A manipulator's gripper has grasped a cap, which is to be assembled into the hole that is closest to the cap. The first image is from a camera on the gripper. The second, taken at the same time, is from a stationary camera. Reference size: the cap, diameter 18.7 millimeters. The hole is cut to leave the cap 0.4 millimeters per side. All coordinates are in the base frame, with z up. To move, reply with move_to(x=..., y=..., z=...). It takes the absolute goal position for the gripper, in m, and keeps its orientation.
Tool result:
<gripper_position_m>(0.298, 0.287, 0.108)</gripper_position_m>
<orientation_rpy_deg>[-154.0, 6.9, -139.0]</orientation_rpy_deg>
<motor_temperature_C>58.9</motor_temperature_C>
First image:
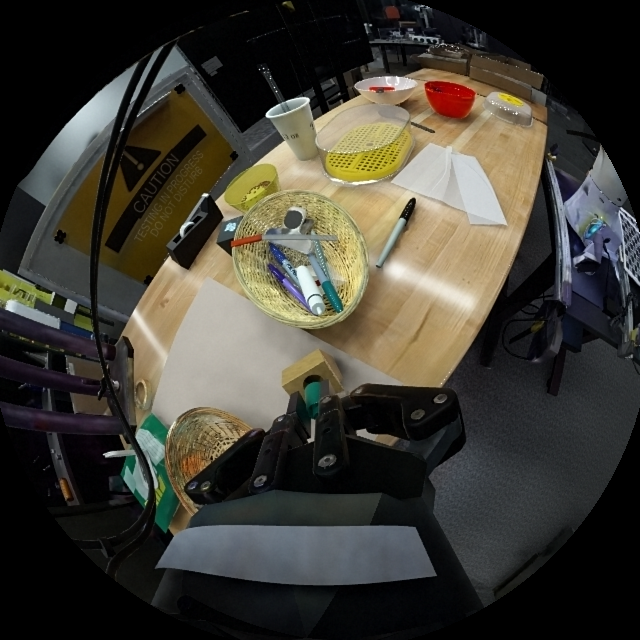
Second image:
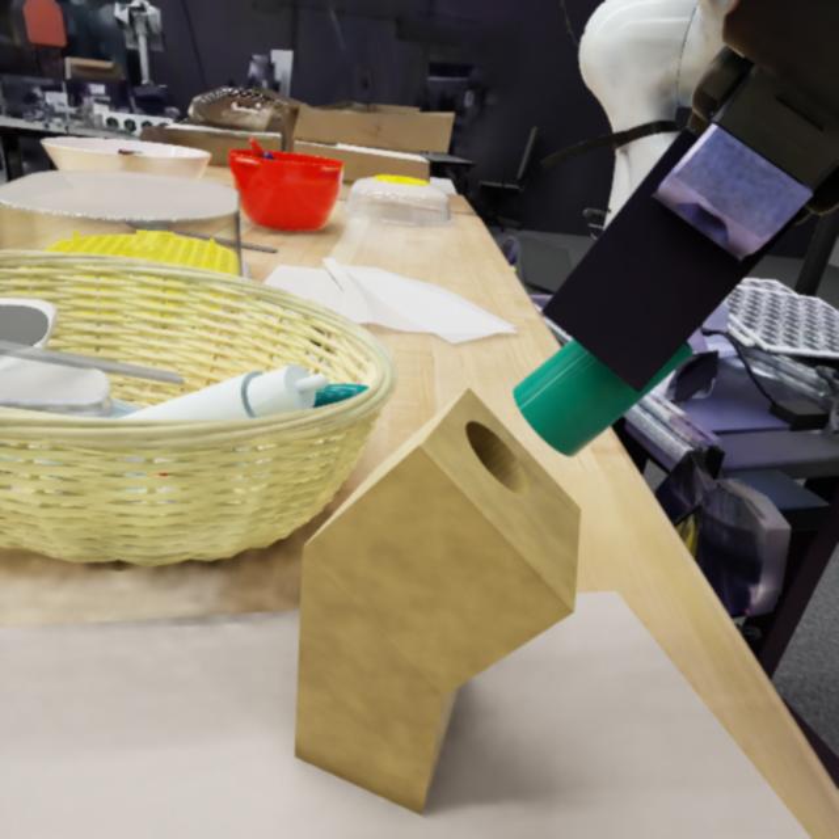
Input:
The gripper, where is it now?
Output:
(0.298, 0.287, 0.108)
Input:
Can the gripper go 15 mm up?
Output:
move_to(x=0.298, y=0.287, z=0.123)
